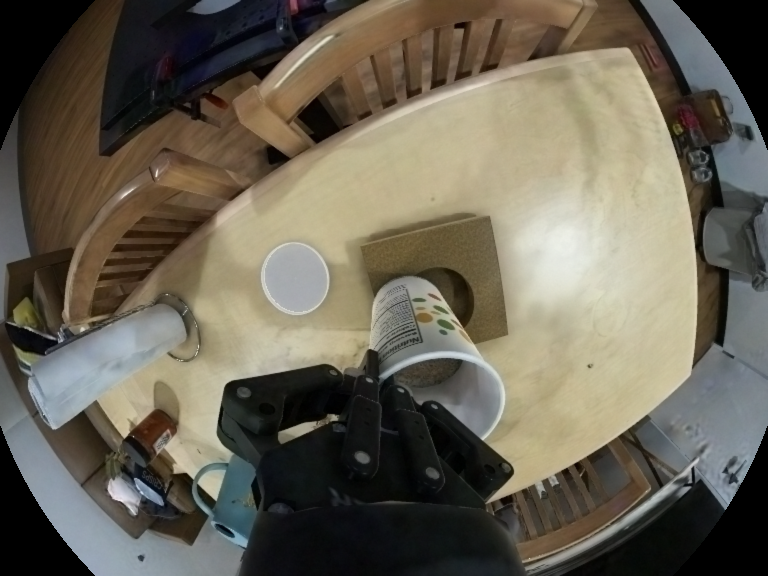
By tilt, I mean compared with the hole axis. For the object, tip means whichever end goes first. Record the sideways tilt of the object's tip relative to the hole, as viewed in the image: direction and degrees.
Left, 2.4°
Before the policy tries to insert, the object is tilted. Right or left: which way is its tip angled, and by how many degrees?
Left, 2.4 degrees
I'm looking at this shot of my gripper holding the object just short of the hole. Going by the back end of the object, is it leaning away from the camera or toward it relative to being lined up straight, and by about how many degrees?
Away from the camera, 2.8°
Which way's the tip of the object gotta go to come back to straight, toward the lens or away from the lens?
Away
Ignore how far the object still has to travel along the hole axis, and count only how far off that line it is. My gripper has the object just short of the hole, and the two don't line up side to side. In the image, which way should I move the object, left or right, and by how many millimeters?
Right, 34 mm
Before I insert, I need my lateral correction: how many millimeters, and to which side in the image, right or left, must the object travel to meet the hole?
34 mm, right
